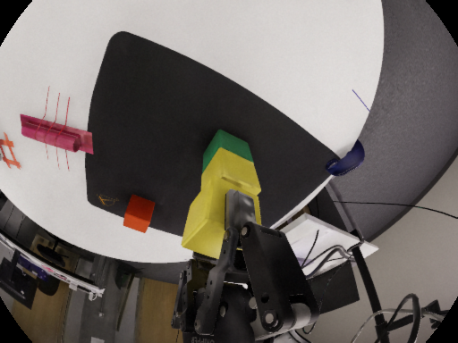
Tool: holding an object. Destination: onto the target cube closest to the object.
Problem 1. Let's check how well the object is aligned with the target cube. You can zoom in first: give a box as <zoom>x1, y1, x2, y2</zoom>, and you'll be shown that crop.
<zoom>150, 120, 300, 270</zoom>
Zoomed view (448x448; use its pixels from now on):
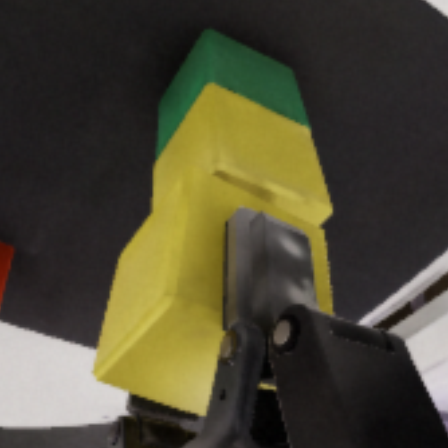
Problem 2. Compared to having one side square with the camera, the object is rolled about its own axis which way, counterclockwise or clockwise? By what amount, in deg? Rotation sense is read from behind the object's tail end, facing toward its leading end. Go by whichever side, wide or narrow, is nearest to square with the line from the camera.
Clockwise, 28 deg
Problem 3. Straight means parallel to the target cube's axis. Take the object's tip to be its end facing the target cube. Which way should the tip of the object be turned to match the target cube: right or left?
Left
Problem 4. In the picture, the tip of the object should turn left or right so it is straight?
left
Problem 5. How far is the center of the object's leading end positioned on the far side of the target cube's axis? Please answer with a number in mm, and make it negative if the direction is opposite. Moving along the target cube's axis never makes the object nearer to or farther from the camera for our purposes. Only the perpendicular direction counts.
-11
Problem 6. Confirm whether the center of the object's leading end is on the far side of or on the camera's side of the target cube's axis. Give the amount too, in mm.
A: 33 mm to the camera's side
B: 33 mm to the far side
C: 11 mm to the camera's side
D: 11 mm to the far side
C
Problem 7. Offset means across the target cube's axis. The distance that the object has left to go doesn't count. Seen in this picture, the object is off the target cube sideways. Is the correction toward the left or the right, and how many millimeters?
Toward the right, 7 mm
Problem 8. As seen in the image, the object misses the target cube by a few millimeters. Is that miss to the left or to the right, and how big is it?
To the left, 7 mm
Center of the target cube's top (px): (240, 234)
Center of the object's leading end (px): (219, 242)
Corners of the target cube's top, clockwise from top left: (215, 165), (335, 213), (259, 287), (149, 252)
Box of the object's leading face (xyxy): [120, 159, 325, 305]
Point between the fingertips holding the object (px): (213, 268)
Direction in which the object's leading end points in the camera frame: [0.03, -0.60, 0.80]
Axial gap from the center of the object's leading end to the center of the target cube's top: 12 mm
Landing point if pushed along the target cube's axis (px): (217, 215)
